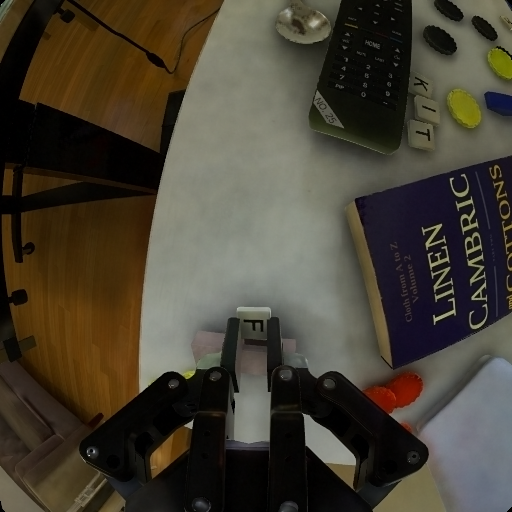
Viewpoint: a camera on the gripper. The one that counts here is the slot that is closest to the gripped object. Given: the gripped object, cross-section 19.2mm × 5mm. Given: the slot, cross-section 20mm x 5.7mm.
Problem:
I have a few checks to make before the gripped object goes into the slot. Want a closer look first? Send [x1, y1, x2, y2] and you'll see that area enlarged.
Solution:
[220, 290, 320, 390]
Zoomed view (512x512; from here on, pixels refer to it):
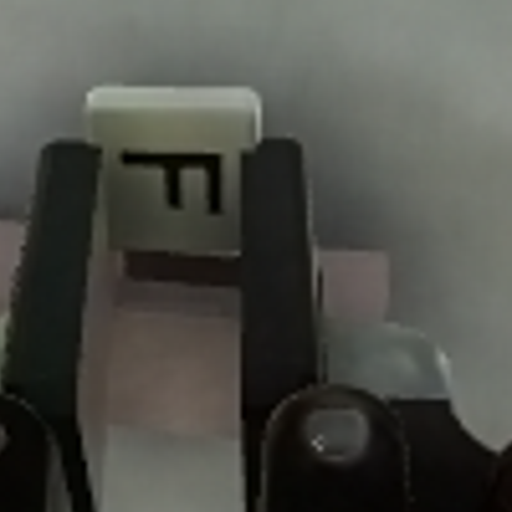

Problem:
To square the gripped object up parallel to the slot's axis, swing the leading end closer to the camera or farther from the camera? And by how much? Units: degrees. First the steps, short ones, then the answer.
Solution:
If it were straight, the gripped object would be seen about 49° from end-on
It's seen about 58° from end-on
Its back end leans 58 - 49 = 9° farther from the camera, so its leading end points closer to the camera
So: 9° farther

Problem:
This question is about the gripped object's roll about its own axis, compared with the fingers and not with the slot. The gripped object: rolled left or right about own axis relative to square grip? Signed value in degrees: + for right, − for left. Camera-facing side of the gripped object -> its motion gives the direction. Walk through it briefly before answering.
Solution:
Across its leading end, its midline runs from (94, 240) to (259, 246)
Square in the fingers, that would run from (93, 244) to (259, 242)
So it's rolled about 5° left
So: -5

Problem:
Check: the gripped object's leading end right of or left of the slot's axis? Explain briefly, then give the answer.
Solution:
Leading end at (176, 244), slot at (197, 269)
Gap along the axis ≈ 9.4 mm
Pushed straight in, it lands at (179, 302)
Its miss has a component of 19.9 px left
Scale that way ≈ 8.26 px/mm
Offset = 19.9 / 8.26 = 2.4 mm
So: Left

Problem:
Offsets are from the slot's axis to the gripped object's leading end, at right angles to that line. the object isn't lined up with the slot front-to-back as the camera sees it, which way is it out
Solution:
forward, toward the camera

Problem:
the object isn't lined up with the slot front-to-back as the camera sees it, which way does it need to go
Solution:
back, away from the camera

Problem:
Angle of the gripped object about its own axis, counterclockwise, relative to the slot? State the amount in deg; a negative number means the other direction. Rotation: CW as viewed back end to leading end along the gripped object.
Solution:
4

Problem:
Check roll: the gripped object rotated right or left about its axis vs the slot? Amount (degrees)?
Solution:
4° right

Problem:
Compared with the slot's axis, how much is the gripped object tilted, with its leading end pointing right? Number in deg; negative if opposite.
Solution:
-1
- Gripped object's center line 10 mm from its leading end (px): (173, 169)
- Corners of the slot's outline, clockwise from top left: (122, 247), (280, 260), (275, 291), (113, 277)
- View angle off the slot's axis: 48°
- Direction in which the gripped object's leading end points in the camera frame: [0.03, 0.97, 0.23]
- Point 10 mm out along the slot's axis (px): (195, 207)
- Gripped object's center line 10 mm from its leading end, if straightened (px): (173, 176)
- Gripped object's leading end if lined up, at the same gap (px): (195, 211)
